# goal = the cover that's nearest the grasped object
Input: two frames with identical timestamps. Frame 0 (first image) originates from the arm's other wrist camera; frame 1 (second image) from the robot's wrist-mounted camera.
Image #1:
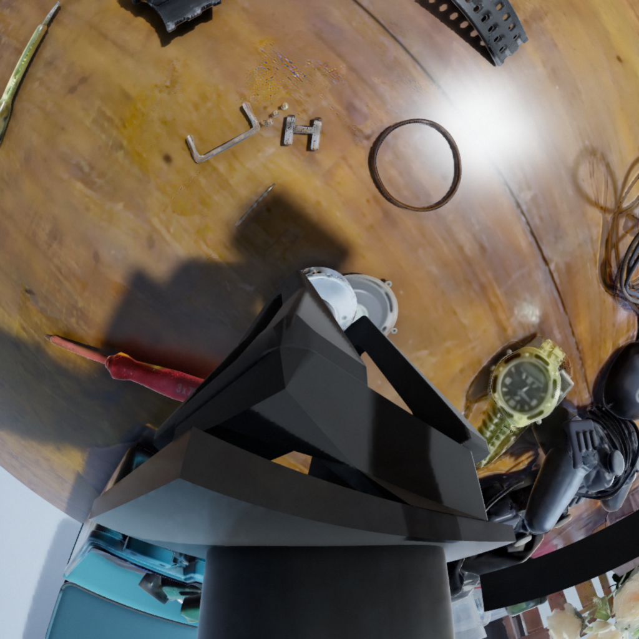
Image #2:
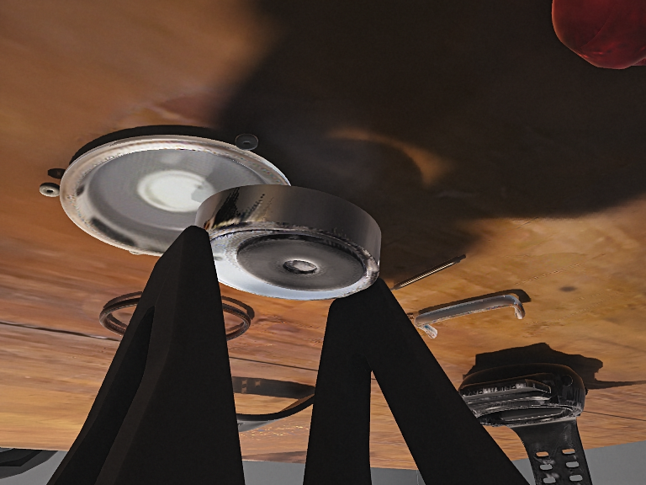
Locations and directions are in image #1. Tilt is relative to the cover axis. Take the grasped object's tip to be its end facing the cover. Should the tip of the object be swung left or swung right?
It should be swung right.
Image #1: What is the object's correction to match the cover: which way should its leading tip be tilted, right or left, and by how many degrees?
Right, 7 degrees
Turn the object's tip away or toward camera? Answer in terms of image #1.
away
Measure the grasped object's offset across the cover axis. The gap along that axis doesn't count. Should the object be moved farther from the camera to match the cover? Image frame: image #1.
Yes
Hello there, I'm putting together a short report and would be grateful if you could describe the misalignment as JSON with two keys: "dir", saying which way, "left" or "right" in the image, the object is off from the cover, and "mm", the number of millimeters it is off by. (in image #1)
{"dir": "left", "mm": 16.4}
